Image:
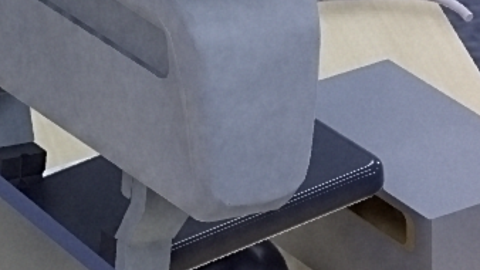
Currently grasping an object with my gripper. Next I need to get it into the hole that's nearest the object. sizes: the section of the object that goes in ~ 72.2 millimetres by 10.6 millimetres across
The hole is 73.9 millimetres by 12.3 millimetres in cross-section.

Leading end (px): (331, 136)
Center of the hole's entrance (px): (343, 189)
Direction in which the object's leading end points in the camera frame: [0.86, -0.33, 0.40]
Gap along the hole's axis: 2.8 mm
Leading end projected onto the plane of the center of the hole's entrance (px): (338, 133)
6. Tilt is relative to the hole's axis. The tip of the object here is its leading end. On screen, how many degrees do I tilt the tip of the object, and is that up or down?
4°, down
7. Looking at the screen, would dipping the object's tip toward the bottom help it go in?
Yes
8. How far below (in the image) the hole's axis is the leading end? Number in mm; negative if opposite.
-18.5
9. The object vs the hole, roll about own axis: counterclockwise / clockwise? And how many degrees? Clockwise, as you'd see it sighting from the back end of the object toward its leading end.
0°
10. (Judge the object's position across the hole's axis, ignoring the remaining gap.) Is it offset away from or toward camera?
Toward
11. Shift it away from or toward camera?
Away
